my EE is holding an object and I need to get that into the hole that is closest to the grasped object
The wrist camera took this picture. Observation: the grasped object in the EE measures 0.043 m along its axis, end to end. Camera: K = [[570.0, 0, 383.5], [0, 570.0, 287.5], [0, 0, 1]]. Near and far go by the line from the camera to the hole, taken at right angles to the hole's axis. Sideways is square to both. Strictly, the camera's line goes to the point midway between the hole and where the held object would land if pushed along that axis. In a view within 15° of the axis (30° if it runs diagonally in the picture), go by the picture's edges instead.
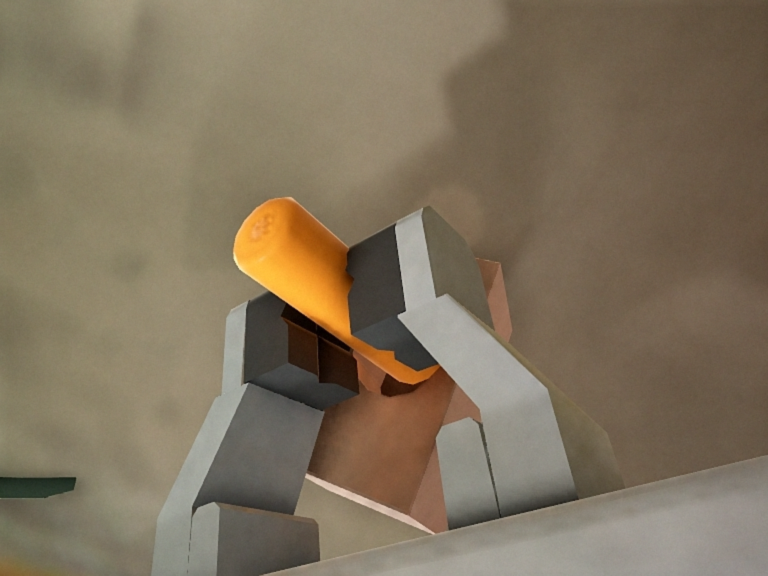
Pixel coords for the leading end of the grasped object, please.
(421, 355)
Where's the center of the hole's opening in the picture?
(395, 353)
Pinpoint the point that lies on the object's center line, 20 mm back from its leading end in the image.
(358, 305)
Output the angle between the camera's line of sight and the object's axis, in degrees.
43
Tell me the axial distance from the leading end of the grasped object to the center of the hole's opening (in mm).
2.5
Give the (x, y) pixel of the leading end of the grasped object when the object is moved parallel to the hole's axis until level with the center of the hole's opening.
(424, 360)
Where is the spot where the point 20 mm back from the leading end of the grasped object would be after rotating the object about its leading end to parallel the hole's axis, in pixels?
(396, 308)
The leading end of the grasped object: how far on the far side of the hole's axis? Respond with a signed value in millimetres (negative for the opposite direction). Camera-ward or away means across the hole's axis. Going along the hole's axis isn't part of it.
-4.6
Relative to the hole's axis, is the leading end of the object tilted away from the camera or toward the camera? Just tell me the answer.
toward
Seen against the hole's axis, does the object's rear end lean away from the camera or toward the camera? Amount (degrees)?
16° away
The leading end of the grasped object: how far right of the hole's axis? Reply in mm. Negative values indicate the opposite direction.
+4.3
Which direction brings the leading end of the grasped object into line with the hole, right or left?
left
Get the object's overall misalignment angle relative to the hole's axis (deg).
22
